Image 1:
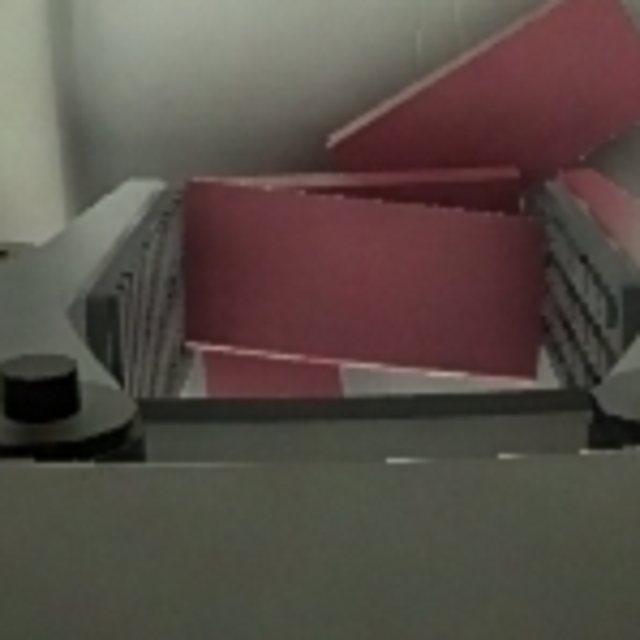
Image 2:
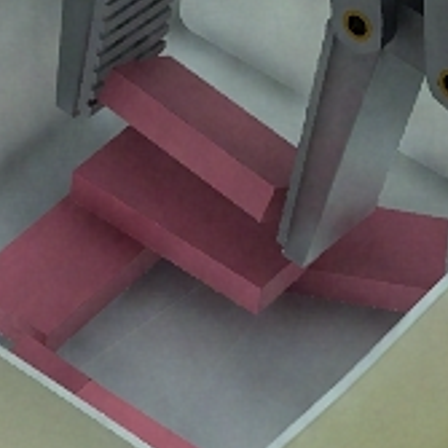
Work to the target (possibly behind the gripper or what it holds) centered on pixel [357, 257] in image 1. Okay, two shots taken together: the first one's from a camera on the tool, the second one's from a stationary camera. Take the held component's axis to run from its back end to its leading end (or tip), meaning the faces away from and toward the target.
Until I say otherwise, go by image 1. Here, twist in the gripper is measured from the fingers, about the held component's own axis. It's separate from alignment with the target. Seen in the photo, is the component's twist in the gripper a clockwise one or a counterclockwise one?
It's a clockwise twist.

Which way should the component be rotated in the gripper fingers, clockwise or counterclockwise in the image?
Counterclockwise

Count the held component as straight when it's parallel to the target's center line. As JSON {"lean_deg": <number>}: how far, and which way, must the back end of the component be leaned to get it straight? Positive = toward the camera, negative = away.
{"lean_deg": -25}

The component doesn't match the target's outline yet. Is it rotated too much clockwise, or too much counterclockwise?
It's rotated too much clockwise.
